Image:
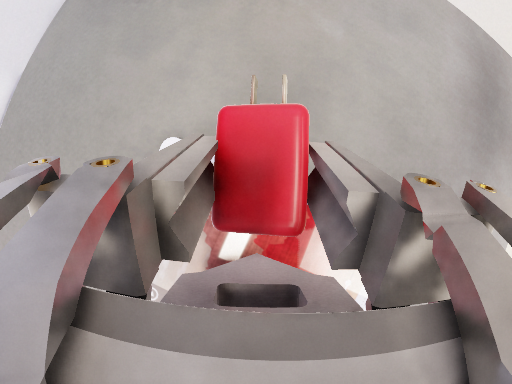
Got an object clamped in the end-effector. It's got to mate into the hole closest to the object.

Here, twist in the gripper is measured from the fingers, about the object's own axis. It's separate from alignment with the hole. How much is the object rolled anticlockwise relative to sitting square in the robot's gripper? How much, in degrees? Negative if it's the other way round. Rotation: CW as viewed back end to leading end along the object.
-12
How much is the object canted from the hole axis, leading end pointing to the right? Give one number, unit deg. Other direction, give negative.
-1
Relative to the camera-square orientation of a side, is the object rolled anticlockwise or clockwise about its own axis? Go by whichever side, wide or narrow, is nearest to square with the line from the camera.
clockwise
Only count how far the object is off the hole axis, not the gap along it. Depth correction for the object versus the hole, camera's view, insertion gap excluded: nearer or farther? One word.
farther
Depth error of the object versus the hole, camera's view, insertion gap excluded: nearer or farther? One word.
nearer
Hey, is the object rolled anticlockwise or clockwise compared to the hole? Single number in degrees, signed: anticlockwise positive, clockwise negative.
-13
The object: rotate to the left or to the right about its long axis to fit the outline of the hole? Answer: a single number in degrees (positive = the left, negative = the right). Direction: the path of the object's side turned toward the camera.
-13
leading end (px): (259, 231)
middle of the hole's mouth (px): (259, 294)
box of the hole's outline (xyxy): [210, 282, 310, 306]
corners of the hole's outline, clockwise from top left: (218, 282), (298, 284), (310, 306), (210, 305)
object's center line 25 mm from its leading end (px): (262, 168)
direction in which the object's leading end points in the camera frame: [-0.04, 1.00, 0.02]
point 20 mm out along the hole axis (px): (261, 250)
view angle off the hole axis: 67°
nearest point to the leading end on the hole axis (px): (262, 230)
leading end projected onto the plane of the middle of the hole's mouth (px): (257, 297)
